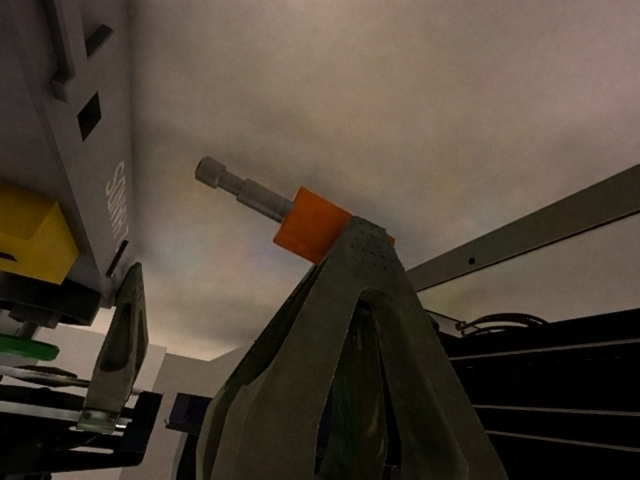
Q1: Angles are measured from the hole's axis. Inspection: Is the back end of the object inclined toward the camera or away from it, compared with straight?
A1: The back end is inclined 10° toward the camera.

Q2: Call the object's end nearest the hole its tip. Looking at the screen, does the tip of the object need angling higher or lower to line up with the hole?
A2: Lower

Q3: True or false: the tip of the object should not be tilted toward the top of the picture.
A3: True

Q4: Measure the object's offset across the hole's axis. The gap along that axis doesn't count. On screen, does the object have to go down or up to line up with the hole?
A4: Up

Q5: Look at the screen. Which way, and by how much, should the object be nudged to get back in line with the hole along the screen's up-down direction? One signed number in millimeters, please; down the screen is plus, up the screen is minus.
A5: -1.0 mm

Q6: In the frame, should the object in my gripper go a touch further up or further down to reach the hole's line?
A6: up

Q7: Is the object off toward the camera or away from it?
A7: away

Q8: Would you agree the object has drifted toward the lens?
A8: No

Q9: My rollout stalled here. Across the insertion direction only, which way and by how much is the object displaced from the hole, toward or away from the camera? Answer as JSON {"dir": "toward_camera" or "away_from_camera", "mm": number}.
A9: {"dir": "away_from_camera", "mm": 6.9}
